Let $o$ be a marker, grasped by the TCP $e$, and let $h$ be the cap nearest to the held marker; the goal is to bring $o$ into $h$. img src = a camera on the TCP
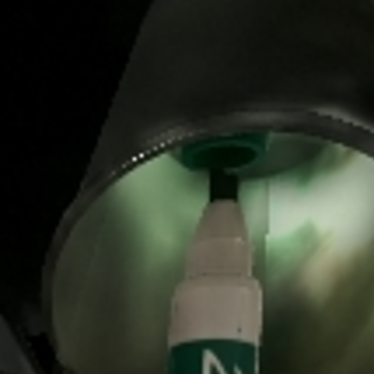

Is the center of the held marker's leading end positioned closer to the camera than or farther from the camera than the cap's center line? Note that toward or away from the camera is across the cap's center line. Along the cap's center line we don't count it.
closer
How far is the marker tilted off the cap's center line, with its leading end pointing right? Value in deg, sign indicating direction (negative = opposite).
1
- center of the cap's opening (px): [223, 157]
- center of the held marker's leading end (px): [222, 169]
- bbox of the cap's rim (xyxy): [189, 144, 257, 169]
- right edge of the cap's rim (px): [257, 155]
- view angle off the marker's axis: 67°
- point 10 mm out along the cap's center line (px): [219, 219]
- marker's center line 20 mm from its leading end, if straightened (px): [215, 292]
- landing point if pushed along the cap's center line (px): [223, 145]
